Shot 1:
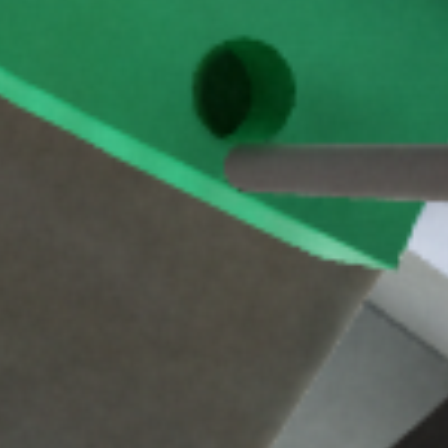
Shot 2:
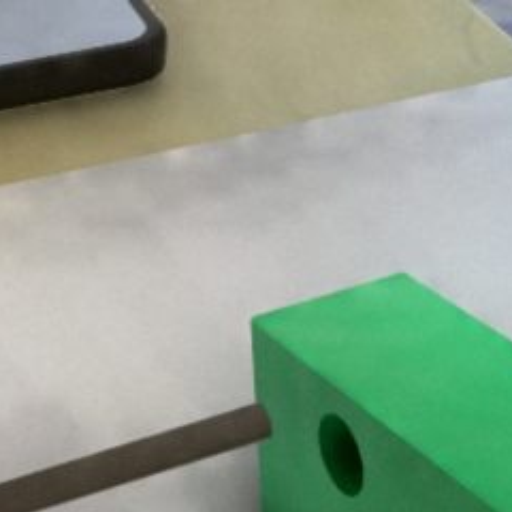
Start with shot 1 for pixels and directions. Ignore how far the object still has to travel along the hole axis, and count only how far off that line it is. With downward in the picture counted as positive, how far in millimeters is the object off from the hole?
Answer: +7.0 mm
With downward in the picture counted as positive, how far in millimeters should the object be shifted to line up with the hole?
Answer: -7.0 mm
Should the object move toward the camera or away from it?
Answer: away
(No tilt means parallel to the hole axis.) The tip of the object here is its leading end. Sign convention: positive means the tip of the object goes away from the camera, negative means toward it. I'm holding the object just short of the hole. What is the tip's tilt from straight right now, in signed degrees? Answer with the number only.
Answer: -6
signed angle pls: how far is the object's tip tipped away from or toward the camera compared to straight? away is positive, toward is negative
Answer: -6°
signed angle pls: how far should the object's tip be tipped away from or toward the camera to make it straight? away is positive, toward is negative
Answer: +6°
